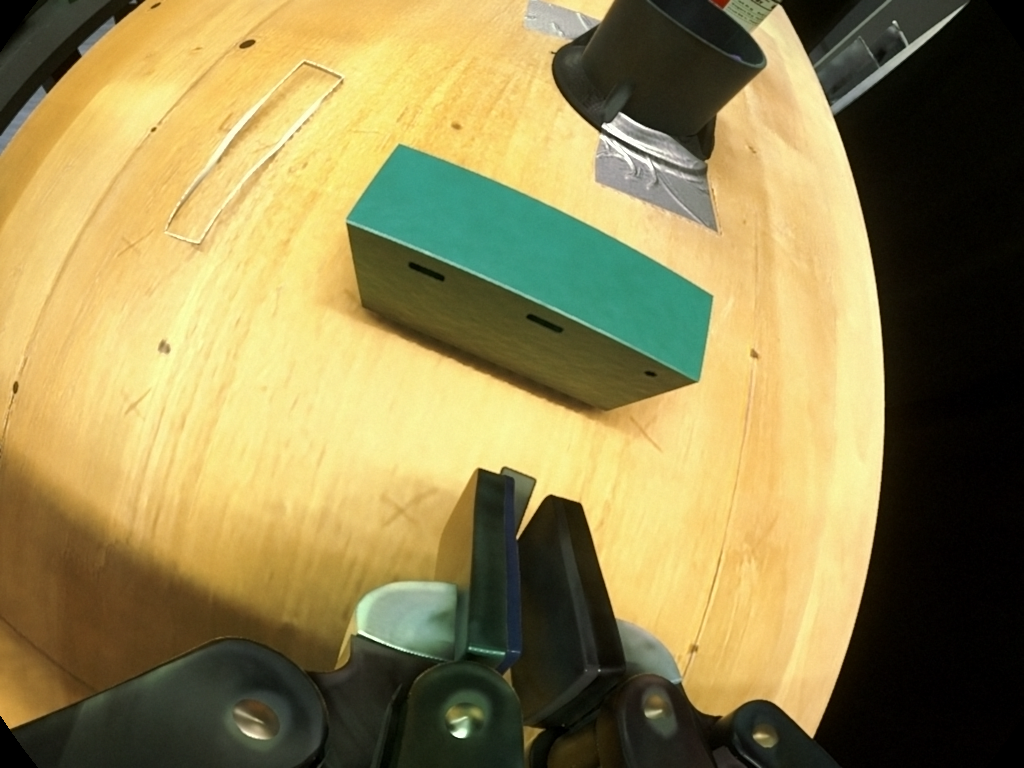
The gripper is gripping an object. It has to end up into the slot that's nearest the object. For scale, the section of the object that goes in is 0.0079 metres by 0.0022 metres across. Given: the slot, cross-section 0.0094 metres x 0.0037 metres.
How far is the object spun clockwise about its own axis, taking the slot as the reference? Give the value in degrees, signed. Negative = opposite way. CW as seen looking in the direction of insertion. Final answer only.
-4.5

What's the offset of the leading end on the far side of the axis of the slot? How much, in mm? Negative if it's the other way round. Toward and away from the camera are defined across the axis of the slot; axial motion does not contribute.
-2

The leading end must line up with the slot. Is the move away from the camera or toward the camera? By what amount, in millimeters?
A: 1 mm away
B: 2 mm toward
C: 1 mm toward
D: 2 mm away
D

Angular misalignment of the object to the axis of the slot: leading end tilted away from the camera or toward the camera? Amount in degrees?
away, 1.0 deg

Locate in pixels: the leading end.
(520, 471)

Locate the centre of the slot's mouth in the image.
(544, 323)

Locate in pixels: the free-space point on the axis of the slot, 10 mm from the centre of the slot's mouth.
(531, 361)

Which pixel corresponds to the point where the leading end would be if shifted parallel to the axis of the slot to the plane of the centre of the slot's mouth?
(569, 327)
